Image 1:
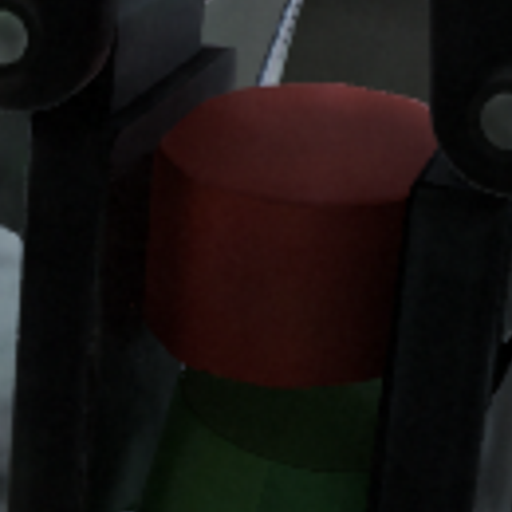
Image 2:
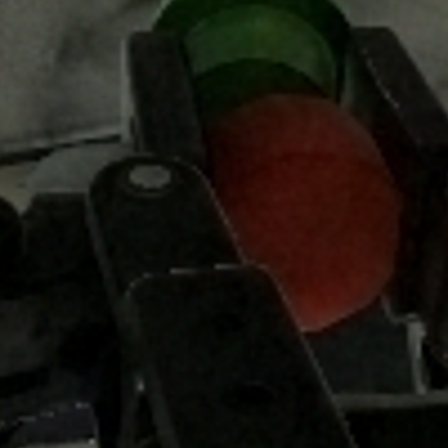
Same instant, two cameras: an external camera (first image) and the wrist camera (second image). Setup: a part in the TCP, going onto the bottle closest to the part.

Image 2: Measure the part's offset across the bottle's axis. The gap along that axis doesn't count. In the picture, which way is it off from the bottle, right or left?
right
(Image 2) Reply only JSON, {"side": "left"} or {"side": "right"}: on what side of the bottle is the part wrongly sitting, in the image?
{"side": "right"}
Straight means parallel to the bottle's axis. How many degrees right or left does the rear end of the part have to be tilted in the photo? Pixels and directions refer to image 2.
10° left.
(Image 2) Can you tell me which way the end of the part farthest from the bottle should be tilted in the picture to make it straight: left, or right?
Left
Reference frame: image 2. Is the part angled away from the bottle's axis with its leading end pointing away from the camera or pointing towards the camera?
away
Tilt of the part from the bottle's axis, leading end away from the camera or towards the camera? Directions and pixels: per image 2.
away
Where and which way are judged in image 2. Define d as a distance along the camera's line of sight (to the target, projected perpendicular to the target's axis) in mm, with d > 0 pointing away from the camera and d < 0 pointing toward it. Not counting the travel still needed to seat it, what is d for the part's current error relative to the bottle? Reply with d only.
4
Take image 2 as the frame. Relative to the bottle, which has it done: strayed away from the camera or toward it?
away
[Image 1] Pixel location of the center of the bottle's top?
(313, 396)
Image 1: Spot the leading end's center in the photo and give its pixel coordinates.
(301, 309)
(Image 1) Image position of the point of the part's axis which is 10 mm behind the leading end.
(311, 190)
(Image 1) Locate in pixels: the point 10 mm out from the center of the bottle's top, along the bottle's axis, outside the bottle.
(349, 274)
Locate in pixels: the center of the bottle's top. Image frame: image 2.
(251, 134)
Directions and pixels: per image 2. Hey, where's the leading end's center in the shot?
(280, 183)
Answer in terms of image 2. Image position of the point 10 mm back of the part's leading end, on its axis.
(296, 226)
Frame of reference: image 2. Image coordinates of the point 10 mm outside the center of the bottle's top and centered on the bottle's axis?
(251, 182)
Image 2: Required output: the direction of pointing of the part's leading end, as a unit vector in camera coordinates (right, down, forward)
[-0.02, -0.38, 0.92]
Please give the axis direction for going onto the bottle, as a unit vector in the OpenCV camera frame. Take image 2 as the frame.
[0.14, -0.48, 0.87]
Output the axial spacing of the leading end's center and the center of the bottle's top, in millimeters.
4 mm
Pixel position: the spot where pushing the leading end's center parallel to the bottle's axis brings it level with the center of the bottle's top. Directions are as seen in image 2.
(280, 163)
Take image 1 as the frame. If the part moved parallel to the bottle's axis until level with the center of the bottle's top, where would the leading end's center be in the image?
(287, 359)
